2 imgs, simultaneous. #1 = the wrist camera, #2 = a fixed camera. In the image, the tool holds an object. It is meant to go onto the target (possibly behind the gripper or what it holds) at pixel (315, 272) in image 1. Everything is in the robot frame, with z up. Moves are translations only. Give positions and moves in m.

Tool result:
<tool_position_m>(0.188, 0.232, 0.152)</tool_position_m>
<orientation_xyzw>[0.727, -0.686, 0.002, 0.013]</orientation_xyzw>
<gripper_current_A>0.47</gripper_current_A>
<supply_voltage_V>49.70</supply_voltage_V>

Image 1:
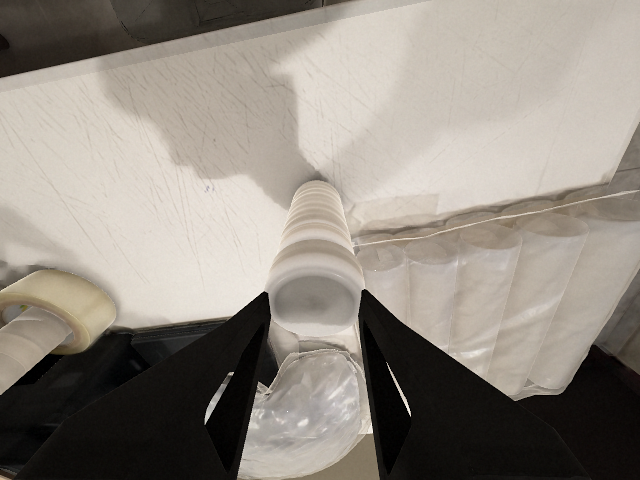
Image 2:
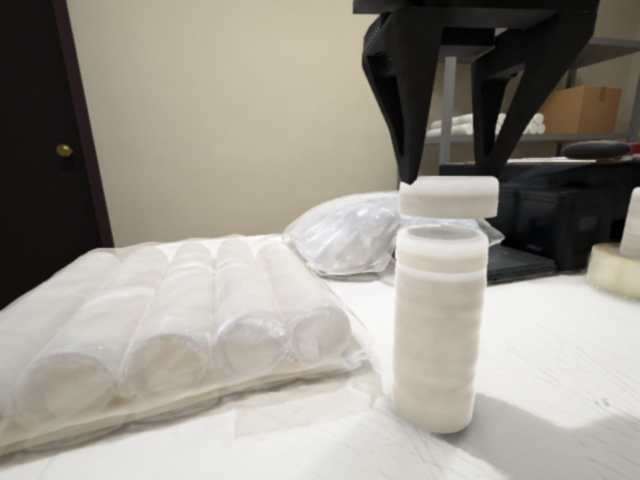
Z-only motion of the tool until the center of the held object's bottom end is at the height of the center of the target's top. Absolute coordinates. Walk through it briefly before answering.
Now at (0.188, 0.232, 0.152)
Move by (0.000, 0.000, -0.012)
x: 0.188 + 0.000 = 0.188
y: 0.232 + 0.000 = 0.232
z: 0.152 - 0.012 = 0.140
Answer: (0.188, 0.232, 0.140)
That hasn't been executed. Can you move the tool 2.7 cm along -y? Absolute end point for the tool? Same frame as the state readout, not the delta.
(0.188, 0.205, 0.152)
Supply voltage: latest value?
49.70 V
